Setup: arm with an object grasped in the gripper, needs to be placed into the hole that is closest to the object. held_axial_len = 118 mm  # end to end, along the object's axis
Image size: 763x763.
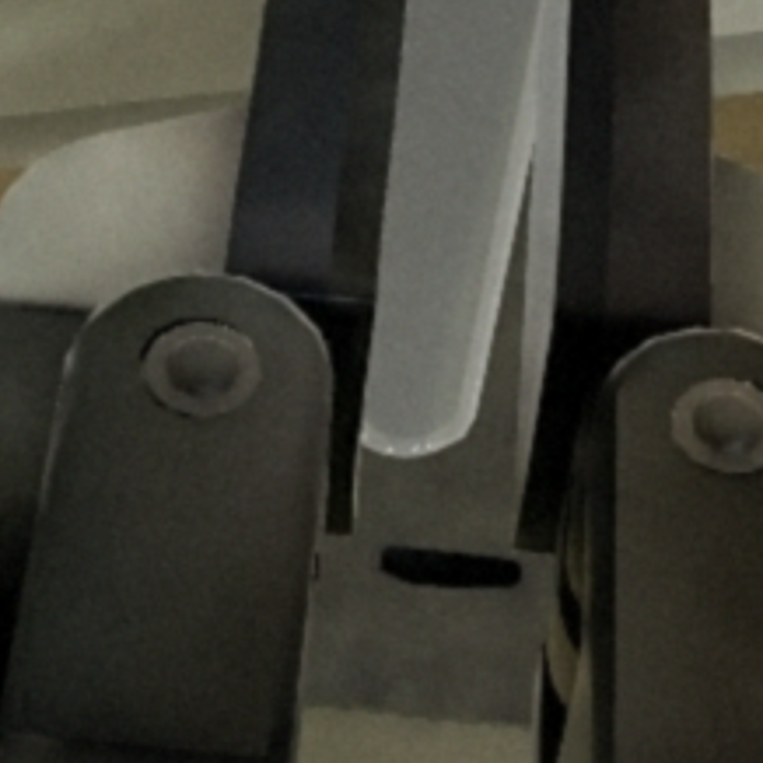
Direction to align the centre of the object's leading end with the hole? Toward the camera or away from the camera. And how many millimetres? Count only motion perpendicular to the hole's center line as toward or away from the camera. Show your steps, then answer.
Leading end at (396, 447), hole at (449, 569)
Gap along the axis ≈ 17.5 mm
Pushed straight in, it lands at (382, 527)
Its miss has a component of 27.1 px away from the camera
Scale that way ≈ 11.97 px/mm
Offset = 27.1 / 11.97 = 2.3 mm
Answer: Toward, 2.3 mm

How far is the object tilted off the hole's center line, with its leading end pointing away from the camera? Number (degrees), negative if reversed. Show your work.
If it were straight, the object would be seen about 22° from end-on
It's seen about 33° from end-on
Its rear end leans 33 - 22 = 11° away from the camera, so its leading end points toward the camera
Answer: -11
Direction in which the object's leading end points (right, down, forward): [-0.07, 0.59, 0.80]
